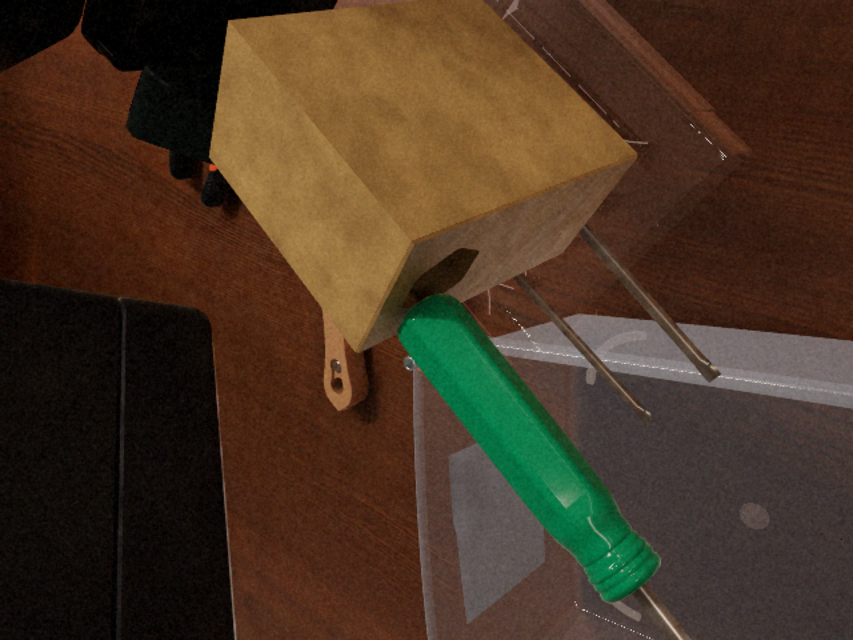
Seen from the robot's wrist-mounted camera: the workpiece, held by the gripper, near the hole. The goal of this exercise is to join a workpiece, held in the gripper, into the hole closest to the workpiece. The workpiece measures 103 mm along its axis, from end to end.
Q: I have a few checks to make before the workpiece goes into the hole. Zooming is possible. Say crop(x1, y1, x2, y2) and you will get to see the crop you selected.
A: crop(300, 180, 630, 510)
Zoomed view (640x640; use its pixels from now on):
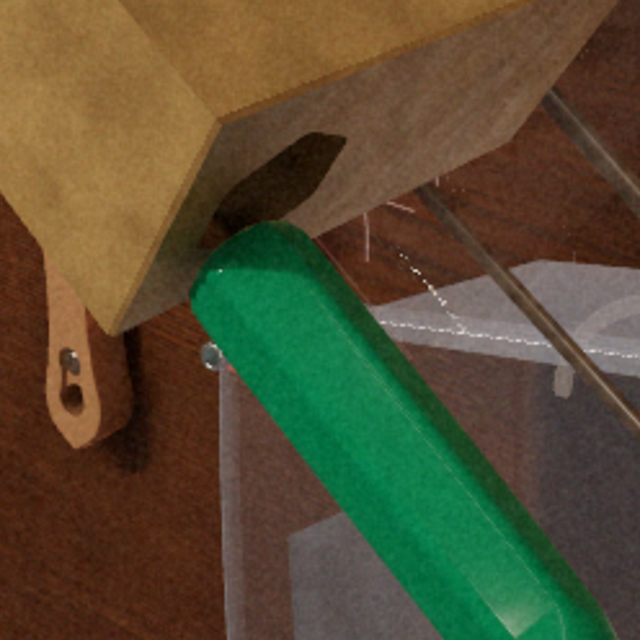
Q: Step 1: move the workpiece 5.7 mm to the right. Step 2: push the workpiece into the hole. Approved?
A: Yes. It's already straight, so go ahead.
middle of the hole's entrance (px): (272,193)
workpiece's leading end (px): (230,248)
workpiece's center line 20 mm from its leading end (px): (376,435)
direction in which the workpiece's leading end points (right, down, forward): [-0.59, -0.75, 0.28]
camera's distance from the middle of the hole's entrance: 11.2 cm
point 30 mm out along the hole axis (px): (504,473)
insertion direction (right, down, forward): [-0.60, -0.75, 0.28]
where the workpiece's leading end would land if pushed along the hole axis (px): (220,236)
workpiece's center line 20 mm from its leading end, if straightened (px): (378,433)
